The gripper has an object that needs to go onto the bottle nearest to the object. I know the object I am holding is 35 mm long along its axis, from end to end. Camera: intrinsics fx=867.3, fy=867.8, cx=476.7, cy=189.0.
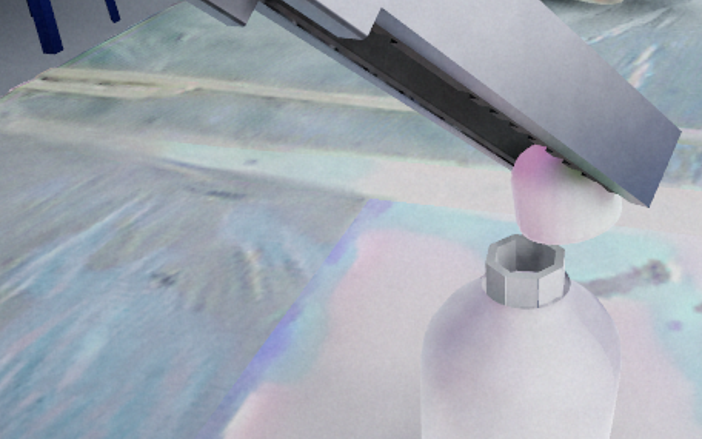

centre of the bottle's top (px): (525, 255)
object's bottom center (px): (569, 219)
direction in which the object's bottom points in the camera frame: [0.17, 0.83, 0.53]
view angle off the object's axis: 55°
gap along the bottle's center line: 3 mm
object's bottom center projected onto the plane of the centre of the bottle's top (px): (568, 235)
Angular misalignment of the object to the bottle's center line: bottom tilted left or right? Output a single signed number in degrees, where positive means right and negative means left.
+8
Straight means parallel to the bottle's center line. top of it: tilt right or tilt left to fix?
right
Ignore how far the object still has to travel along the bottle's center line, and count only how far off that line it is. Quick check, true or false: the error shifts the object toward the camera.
False
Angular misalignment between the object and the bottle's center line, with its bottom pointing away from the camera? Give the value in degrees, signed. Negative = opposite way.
+3
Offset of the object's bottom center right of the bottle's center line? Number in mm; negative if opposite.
+7
